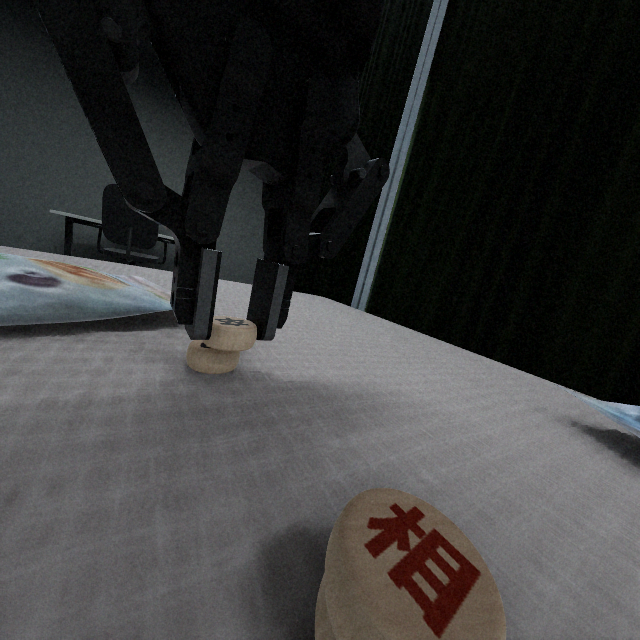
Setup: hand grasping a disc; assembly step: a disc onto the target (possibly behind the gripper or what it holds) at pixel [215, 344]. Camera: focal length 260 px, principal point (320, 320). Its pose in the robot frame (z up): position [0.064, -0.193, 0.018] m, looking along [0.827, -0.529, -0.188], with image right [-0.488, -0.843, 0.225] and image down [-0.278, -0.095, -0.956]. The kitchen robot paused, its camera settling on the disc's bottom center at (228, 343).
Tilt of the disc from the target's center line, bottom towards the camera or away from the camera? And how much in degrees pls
0.6° towards
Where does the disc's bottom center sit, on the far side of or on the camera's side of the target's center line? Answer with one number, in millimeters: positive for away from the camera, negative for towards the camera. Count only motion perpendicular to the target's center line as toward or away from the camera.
-7
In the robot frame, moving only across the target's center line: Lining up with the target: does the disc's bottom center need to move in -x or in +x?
+x
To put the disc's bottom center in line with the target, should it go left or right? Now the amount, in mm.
6 mm left
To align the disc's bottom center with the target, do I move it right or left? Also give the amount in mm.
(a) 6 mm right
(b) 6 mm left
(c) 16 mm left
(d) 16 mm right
b
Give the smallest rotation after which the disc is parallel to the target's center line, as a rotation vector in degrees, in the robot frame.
[1, -1, 0]
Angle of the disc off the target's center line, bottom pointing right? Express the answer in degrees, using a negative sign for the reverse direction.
0.7
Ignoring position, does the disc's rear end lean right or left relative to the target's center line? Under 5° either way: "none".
none
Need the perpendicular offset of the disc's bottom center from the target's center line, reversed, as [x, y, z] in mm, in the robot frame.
[8.3, 4.0, 0.0]
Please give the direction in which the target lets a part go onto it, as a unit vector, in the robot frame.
[0.00, 0.00, -1.00]
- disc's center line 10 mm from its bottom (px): (231, 323)
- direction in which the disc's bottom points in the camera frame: [-0.21, 0.96, 0.18]
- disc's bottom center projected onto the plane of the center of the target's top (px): (227, 351)
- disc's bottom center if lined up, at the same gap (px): (216, 337)
